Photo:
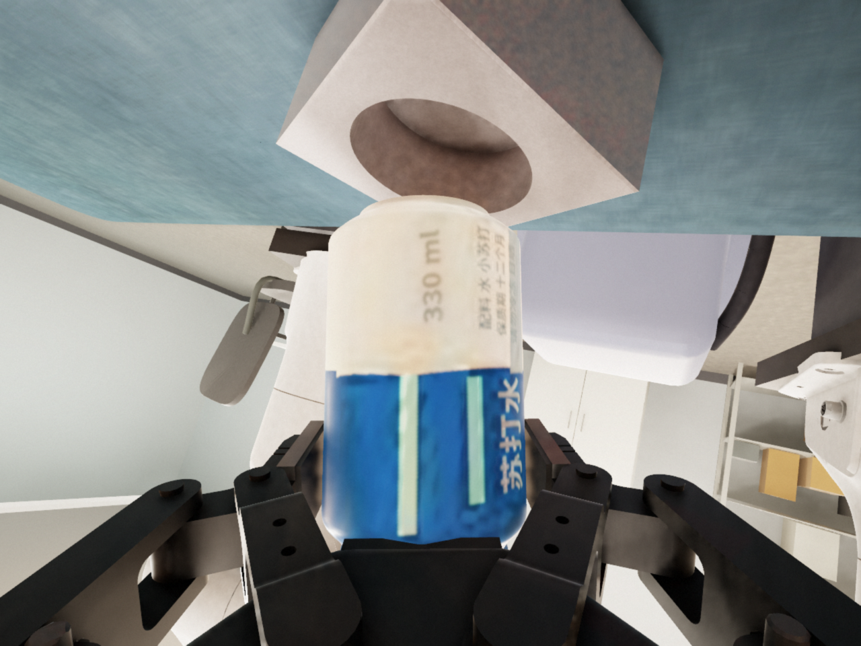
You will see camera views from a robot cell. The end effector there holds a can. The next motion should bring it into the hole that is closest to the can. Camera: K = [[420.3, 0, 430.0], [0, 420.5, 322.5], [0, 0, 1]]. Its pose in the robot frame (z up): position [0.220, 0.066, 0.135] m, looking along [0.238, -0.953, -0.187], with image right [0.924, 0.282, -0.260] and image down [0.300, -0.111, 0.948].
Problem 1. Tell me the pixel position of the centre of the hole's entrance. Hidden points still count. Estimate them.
(439, 167)
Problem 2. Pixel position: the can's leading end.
(424, 221)
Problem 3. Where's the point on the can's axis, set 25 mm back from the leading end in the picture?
(424, 290)
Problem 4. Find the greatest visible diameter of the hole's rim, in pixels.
189
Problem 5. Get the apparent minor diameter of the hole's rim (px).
104
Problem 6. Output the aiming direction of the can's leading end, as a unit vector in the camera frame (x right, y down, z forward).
[0.00, -0.99, 0.11]
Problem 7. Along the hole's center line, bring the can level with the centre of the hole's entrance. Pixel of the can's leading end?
(439, 168)
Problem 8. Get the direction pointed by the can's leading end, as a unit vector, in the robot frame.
[-0.27, 0.01, -0.96]
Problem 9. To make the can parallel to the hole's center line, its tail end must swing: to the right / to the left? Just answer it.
Left
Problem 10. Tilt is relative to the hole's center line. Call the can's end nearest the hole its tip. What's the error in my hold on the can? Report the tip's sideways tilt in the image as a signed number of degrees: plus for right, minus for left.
-16°
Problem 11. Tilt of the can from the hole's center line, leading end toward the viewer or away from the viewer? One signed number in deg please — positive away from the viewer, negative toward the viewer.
-3
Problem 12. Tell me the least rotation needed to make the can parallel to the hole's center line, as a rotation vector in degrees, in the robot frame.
[0, -16, 0]
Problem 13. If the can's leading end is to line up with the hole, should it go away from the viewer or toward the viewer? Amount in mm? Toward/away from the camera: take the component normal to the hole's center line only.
1 mm toward
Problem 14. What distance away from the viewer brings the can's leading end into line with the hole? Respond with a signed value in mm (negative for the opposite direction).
-1
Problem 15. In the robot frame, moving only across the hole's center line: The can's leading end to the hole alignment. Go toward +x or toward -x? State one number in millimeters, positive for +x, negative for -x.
0
